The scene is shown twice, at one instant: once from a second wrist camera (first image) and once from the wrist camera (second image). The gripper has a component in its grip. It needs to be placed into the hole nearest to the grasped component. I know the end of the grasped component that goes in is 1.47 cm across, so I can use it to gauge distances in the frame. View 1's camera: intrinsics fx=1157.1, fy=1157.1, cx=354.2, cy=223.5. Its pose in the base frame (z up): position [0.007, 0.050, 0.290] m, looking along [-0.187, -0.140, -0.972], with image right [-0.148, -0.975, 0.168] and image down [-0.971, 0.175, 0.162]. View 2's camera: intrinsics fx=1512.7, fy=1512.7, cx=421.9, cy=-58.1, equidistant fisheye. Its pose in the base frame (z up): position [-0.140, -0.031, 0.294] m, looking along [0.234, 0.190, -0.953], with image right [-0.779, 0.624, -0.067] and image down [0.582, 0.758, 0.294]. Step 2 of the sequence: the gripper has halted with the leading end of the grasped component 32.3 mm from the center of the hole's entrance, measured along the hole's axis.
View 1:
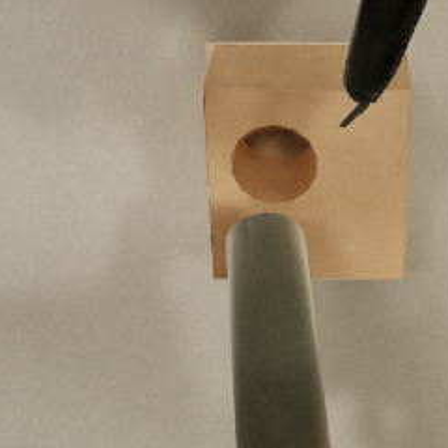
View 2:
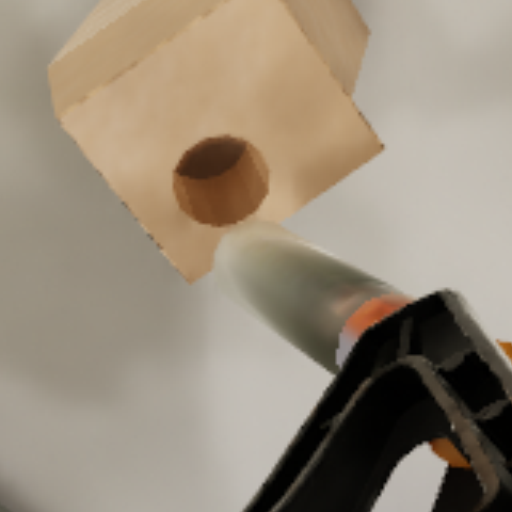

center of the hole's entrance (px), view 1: (274, 165)
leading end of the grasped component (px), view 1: (265, 238)
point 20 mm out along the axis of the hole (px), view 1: (269, 209)
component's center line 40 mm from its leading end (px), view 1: (280, 412)
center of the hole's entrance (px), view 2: (221, 181)
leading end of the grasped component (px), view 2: (253, 261)
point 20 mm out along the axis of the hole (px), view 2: (241, 227)
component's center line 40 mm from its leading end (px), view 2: (348, 322)
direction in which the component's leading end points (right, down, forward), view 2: [-0.43, -0.02, 0.90]
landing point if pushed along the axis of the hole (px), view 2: (220, 183)
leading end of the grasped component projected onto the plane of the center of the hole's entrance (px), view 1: (273, 163)

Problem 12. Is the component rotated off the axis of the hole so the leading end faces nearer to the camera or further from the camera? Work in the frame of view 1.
nearer

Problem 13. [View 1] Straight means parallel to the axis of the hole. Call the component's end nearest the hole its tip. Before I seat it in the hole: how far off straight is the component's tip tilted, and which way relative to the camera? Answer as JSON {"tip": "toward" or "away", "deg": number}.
{"tip": "toward", "deg": 14}

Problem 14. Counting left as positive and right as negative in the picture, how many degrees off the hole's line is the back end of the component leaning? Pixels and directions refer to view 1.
-8°
